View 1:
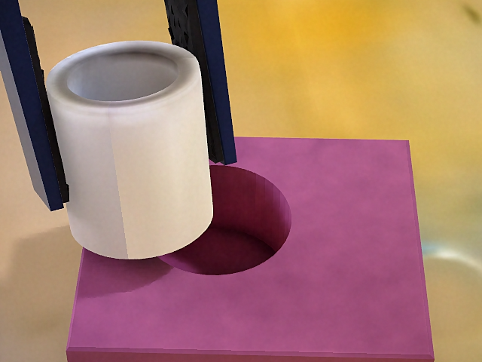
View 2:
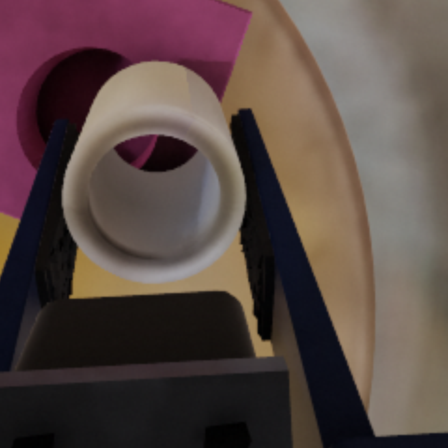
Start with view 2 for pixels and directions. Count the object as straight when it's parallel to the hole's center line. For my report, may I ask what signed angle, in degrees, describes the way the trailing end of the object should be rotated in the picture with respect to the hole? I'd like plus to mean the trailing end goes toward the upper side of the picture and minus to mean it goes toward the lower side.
+13°
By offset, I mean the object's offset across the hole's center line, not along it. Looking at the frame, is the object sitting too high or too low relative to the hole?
Too low
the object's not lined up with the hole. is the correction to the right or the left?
to the left
